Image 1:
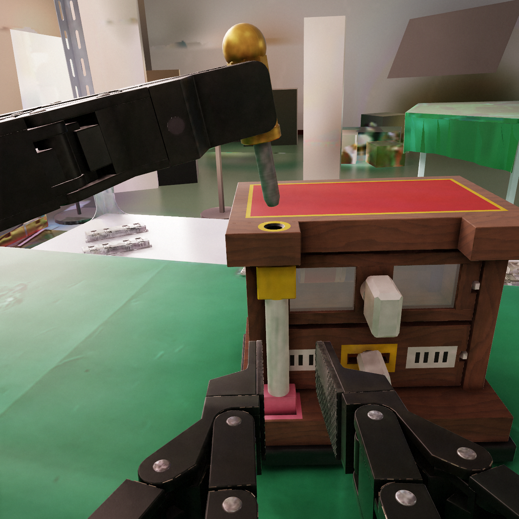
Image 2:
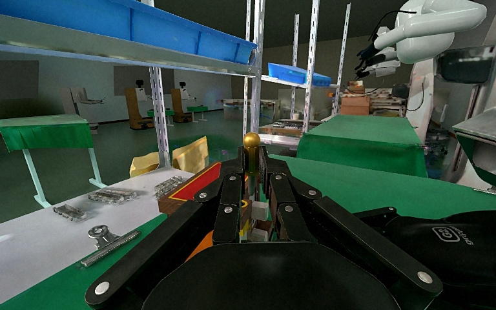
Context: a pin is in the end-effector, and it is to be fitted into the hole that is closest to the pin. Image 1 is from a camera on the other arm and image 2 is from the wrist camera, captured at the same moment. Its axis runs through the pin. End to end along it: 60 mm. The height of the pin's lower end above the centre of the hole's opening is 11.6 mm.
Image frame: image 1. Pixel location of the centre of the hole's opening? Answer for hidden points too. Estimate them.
(274, 226)
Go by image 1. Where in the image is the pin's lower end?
(273, 205)
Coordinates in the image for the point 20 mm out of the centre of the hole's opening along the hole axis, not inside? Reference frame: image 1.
(273, 176)
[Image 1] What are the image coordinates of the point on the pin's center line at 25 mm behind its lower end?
(260, 136)
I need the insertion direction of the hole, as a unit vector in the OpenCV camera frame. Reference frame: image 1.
[0.03, 0.92, 0.39]
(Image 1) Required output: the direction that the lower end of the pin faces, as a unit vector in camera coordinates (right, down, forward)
[0.18, 0.89, 0.43]
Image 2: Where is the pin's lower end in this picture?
(251, 194)
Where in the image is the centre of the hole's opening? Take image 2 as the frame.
(240, 203)
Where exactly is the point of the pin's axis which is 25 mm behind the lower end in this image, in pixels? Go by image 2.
(251, 171)
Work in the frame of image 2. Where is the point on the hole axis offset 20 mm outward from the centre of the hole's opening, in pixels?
(240, 184)
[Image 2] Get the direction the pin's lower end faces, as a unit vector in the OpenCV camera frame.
[0.00, 0.89, 0.45]
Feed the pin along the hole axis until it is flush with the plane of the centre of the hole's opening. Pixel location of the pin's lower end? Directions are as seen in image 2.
(251, 205)
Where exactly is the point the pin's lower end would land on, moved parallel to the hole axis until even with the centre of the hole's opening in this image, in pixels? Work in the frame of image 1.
(273, 235)
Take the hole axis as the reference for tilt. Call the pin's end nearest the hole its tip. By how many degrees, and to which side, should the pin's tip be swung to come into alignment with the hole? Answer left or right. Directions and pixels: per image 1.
9 degrees, left
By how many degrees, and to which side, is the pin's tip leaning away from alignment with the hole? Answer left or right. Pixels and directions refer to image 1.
9 degrees, right
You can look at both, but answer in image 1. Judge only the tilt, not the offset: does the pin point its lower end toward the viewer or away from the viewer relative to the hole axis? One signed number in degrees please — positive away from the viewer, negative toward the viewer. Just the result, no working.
3
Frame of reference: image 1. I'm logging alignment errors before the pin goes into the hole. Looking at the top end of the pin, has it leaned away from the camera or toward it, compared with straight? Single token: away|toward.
toward
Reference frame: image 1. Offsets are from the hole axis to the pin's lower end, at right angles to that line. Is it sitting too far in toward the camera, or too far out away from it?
Too far in toward the camera
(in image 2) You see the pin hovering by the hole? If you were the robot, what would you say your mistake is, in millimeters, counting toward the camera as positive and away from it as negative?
+3.7 mm
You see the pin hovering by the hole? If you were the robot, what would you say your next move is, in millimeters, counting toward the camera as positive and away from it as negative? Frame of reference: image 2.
-3.7 mm
